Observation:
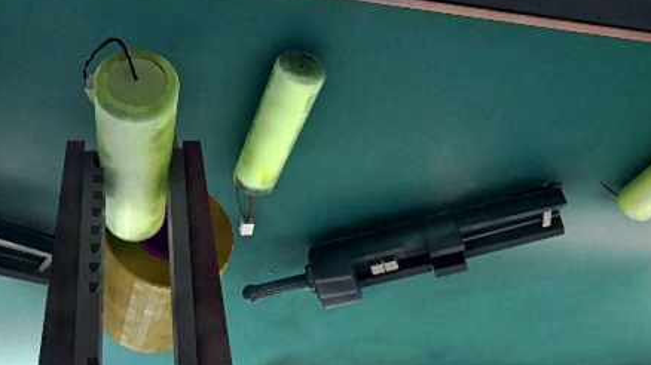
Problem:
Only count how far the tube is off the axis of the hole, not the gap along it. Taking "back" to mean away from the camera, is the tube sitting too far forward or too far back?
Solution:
too far forward
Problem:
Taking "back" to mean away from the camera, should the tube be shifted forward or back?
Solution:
back
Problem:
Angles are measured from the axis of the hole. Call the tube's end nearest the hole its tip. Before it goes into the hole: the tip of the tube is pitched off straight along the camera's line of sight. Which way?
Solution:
Away from the lens
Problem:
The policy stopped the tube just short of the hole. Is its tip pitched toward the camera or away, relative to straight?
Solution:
Its tip is pitched away from the camera.
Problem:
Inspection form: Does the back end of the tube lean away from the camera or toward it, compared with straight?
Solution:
The back end leans 10° toward the camera.
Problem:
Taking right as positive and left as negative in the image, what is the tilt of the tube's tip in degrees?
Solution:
4°
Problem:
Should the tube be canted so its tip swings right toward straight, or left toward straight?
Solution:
Left
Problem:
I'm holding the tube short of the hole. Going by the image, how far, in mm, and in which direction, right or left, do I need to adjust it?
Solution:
9 mm, right
